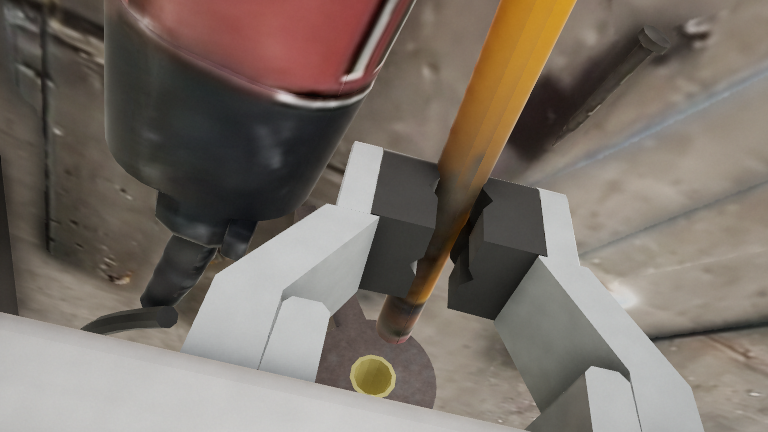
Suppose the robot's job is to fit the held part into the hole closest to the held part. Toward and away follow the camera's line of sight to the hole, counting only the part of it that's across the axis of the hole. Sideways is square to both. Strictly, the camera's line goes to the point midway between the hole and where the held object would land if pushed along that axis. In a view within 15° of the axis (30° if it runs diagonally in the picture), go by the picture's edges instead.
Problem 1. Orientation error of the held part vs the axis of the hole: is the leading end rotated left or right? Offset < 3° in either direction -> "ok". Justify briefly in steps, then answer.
Leading end at (391, 332)
50 mm back along its center line: (458, 180)
If it were straight, that would be at (455, 179)
The difference has a component of 3.2 px right
At about 6.16 px/mm, that's 3.2 / 6.16 = 0.5 mm
Its rear end leans asin(0.5 / 50) = 1° that way, so its leading end points left
Final answer: ok
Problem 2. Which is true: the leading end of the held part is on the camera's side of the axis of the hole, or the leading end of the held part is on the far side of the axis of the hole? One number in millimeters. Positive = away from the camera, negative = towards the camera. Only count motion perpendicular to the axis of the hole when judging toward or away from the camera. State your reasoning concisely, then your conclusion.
Leading end at (391, 332), hole at (373, 376)
Gap along the axis ≈ 32.1 mm
Pushed straight in, it lands at (367, 389)
Its miss has a component of 14.6 px towards the camera
Scale that way ≈ 3.35 px/mm
Offset = 14.6 / 3.35 = 4.4 mm
Final answer: -4.4
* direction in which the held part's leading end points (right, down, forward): [-0.21, 0.65, 0.73]
